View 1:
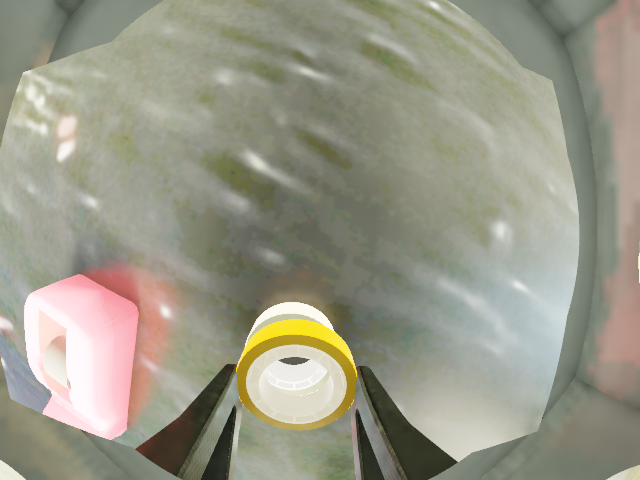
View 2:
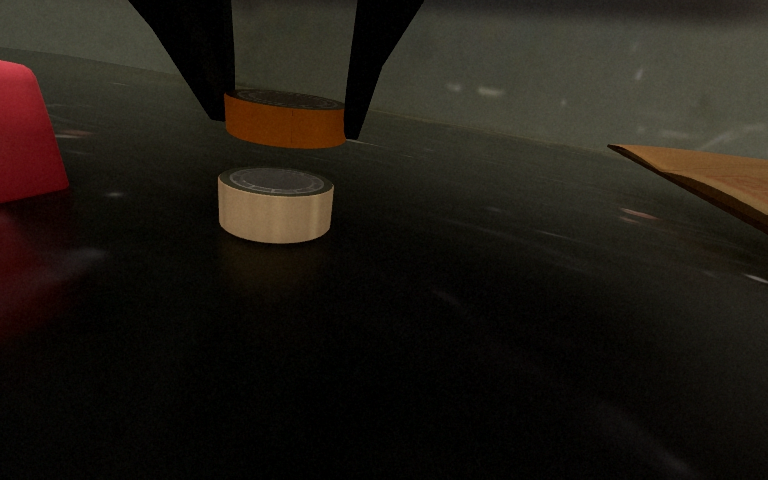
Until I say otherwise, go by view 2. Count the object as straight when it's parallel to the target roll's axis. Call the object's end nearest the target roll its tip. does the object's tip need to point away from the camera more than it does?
no

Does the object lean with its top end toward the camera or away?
toward

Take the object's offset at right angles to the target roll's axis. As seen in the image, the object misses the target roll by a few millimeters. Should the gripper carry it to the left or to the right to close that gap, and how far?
To the left, 3.0 mm

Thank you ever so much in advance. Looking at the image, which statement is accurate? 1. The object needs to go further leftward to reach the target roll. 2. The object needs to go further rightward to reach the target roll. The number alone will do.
1

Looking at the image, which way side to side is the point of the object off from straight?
Right

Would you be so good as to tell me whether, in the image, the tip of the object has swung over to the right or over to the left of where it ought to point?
It has swung 2° over to the right.

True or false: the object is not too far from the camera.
False
